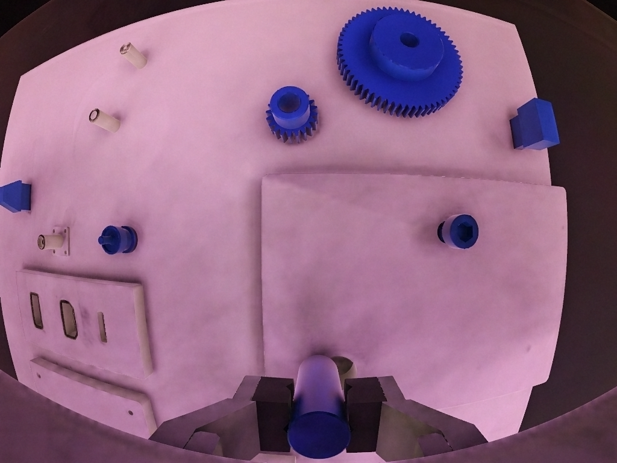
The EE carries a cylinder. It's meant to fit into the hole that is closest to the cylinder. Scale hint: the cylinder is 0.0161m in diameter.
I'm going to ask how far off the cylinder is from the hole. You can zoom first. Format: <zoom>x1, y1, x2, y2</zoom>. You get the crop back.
<zoom>220, 273, 410, 463</zoom>
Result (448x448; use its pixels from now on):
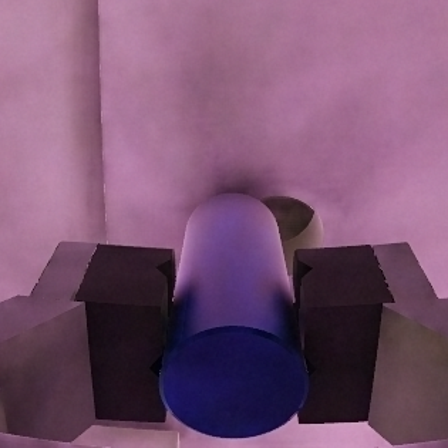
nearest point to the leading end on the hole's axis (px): [276, 242]
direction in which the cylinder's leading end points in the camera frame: [0.03, 0.12, 0.99]
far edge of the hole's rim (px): [277, 277]
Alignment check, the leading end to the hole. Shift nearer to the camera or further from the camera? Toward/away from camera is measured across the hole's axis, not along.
further
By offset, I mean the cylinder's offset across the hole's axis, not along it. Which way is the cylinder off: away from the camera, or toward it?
toward
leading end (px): [232, 234]
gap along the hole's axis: 1.4 mm
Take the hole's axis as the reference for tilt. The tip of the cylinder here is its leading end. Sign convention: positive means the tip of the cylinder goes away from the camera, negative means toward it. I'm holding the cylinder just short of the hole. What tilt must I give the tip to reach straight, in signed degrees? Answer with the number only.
-7
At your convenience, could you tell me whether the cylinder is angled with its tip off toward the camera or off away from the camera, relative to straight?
Away
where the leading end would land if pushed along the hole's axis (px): [232, 231]
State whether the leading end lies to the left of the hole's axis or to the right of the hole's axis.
left
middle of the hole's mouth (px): [276, 238]
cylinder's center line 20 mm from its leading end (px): [232, 281]
